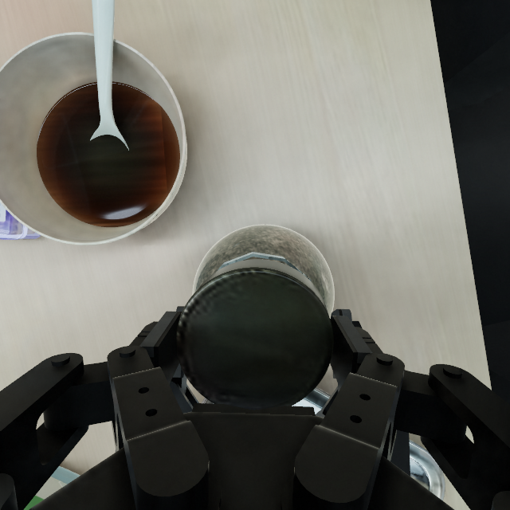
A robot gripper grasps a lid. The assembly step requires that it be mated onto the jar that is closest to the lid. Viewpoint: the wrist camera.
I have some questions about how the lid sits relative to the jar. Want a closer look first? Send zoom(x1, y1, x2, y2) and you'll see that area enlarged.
zoom(140, 190, 400, 450)
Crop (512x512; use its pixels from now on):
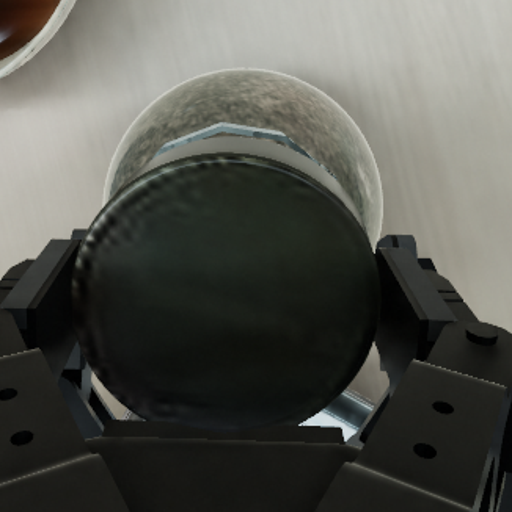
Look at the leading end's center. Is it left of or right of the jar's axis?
Left
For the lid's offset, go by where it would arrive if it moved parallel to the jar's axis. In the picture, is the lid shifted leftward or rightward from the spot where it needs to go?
It's shifted leftward.
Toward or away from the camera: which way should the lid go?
Toward the camera
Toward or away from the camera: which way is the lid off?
Away from the camera
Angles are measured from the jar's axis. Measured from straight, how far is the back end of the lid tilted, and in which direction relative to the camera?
7.8°, away from the camera
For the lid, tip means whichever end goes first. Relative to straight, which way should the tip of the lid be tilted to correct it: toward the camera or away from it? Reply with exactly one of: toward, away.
away
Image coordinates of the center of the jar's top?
(233, 250)
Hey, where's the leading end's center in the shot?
(231, 272)
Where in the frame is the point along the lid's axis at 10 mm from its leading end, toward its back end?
(231, 291)
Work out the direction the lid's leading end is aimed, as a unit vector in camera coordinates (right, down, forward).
[0.01, -0.20, 0.98]
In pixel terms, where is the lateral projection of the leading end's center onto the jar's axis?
(233, 255)
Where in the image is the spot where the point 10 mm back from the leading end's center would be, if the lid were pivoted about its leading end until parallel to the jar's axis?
(231, 285)
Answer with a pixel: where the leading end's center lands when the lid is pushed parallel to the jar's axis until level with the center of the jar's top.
(231, 266)
